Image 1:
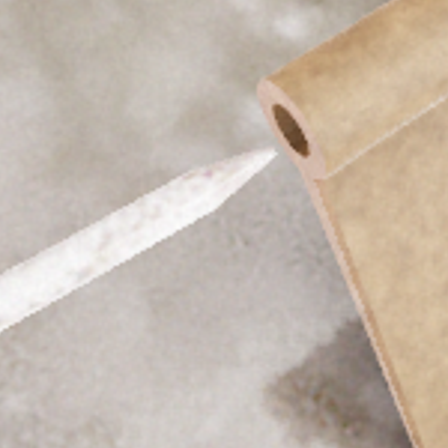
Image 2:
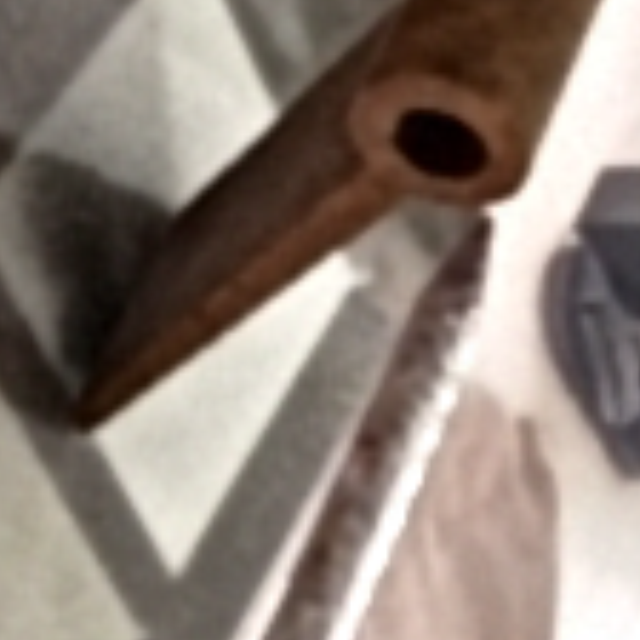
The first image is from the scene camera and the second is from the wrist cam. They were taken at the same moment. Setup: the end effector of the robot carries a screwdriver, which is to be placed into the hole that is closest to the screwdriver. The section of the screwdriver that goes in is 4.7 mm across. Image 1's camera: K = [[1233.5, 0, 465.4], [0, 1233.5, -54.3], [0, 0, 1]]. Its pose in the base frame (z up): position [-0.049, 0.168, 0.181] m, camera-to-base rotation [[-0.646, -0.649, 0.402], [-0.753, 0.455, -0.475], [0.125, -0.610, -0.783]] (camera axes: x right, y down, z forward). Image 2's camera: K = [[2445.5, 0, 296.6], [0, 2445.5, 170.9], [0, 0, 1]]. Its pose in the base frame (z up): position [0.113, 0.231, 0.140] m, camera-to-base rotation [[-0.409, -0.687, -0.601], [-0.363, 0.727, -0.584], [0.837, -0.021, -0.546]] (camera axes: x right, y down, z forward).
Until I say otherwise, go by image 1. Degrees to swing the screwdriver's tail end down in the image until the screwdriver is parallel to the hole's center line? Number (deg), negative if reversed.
+4
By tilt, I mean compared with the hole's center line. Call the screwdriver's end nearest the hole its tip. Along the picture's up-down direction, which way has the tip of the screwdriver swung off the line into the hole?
Downward
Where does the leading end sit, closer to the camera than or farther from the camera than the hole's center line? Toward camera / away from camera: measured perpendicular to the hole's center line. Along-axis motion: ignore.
closer
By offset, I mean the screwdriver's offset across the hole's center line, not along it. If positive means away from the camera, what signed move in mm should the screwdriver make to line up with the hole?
+5.2 mm
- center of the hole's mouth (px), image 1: (290, 130)
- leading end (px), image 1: (273, 150)
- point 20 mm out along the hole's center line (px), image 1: (138, 228)
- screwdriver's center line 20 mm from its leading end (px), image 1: (105, 243)
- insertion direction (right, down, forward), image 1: [0.75, -0.46, 0.48]
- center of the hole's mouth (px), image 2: (439, 144)
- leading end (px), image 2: (488, 218)
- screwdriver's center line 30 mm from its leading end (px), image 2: (338, 558)
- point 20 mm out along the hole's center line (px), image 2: (339, 364)
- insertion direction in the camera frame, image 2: [0.36, -0.73, 0.58]
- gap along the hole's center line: 0.0045 m
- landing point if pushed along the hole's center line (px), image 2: (509, 171)
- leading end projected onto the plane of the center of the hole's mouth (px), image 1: (306, 129)
